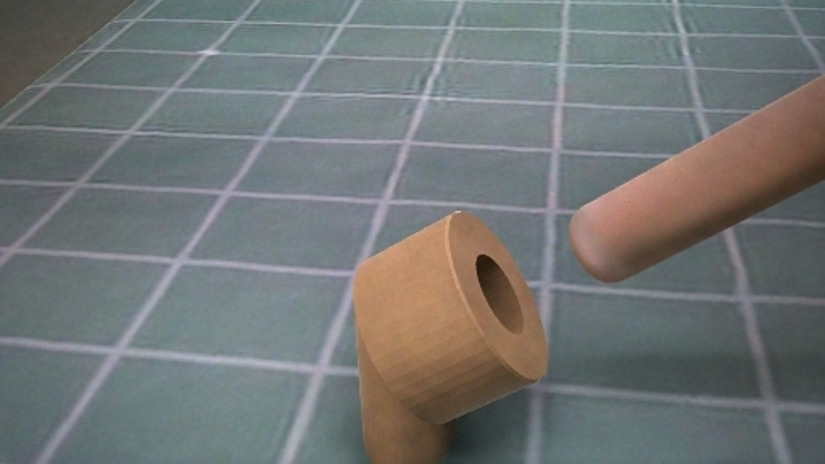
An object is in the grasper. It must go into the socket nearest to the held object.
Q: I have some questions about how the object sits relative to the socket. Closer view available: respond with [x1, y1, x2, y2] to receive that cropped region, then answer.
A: [395, 34, 825, 464]
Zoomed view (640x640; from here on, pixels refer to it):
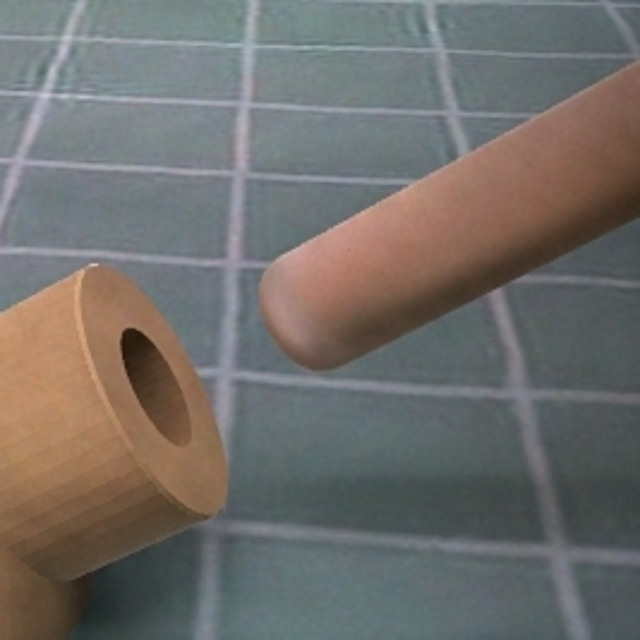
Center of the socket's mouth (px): (156, 386)
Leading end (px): (281, 327)
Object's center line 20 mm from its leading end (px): (424, 251)
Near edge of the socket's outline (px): (136, 396)
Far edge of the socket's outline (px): (175, 377)
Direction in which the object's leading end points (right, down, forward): [-0.76, 0.45, 0.46]
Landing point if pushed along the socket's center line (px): (177, 378)
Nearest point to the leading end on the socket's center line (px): (264, 333)
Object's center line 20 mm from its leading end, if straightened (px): (429, 254)

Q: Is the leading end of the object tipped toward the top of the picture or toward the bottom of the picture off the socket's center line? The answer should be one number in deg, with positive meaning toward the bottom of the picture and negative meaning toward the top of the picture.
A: 1

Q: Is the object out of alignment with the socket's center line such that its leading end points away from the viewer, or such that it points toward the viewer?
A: Away

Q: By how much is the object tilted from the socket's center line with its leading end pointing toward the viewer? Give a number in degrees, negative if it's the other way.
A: -5

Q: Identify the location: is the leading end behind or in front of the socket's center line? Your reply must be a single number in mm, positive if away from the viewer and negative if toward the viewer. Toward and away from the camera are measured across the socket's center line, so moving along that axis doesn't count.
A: 8

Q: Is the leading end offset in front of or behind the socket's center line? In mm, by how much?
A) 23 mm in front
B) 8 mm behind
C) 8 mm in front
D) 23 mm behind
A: B
